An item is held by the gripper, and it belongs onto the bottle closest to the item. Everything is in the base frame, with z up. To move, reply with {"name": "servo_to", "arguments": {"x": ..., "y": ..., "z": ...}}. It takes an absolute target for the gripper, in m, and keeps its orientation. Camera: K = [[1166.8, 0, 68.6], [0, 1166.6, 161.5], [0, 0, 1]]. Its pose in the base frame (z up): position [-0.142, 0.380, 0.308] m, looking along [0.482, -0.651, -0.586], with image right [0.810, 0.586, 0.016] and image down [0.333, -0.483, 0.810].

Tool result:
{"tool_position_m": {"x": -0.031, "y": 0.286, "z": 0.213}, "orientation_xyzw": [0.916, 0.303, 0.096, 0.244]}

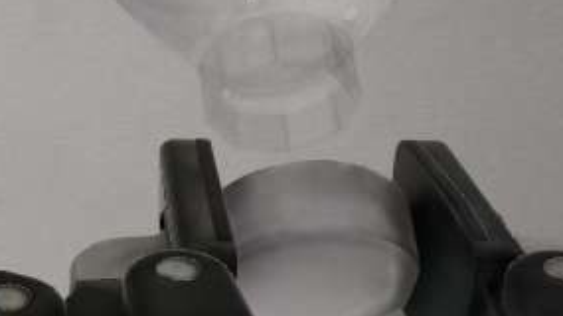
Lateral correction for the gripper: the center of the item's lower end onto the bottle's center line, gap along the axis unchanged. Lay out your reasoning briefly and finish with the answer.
Now at {"x": -0.031, "y": 0.286, "z": 0.213}
Move by {"x": 0.002, "y": -0.002, "z": 0.000}
x: -0.031 + 0.002 = -0.029
y: 0.286 - 0.002 = 0.284
z: 0.213 + 0.000 = 0.213
=> {"name": "servo_to", "arguments": {"x": -0.029, "y": 0.284, "z": 0.213}}
